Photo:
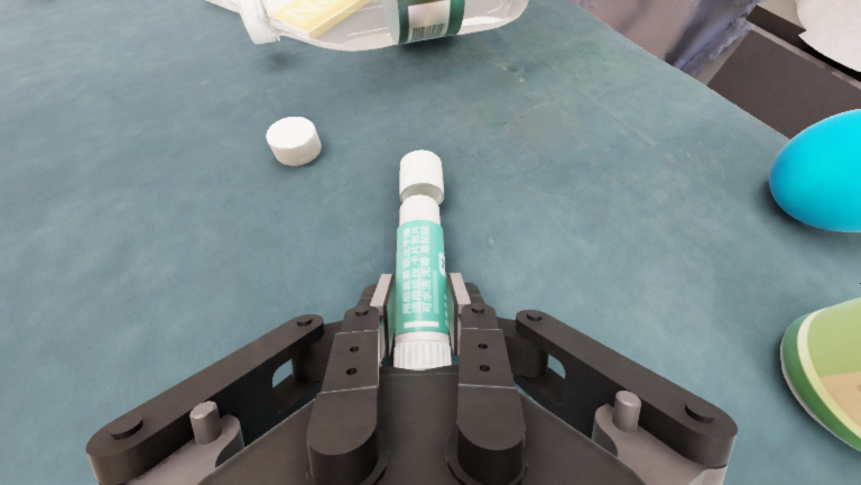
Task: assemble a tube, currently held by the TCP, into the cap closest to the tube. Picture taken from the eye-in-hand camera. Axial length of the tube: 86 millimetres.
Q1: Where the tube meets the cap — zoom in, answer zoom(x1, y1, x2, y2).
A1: zoom(320, 180, 560, 420)
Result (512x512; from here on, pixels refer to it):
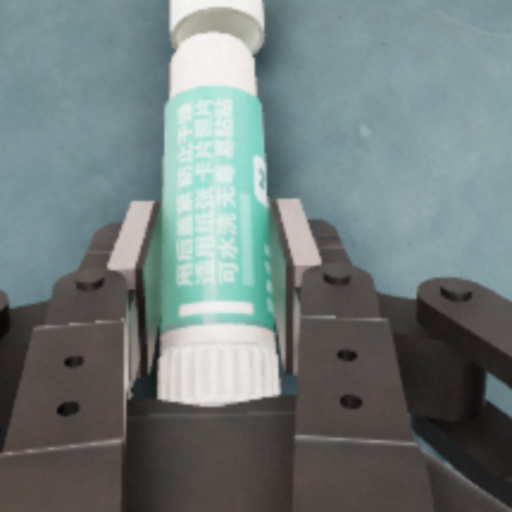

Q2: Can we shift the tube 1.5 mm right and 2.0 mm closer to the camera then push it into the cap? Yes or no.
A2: No. That move goes the wrong way. Swing the tube's rear end 2° closer to the camera, pivoting on its leading end. Move the tube 1.5 mm right and 2.0 mm farther from the camera. Then guide it straight in.

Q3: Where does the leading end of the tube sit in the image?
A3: x=212, y=54

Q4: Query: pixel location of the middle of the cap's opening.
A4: x=217, y=38

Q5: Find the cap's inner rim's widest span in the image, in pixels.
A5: 81 px

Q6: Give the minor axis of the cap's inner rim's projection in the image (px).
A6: 51 px

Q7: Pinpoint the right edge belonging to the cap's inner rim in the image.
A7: x=258, y=37

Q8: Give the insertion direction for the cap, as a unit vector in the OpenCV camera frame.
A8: [-0.04, -0.86, 0.51]

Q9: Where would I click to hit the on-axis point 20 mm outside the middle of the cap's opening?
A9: x=220, y=101

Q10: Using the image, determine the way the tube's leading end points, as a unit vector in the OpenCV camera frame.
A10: [-0.03, -0.88, 0.47]

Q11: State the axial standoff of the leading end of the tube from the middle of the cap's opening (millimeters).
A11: 6.6 mm

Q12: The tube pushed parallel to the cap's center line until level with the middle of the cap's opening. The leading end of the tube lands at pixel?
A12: x=211, y=33

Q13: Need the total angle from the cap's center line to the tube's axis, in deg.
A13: 2°
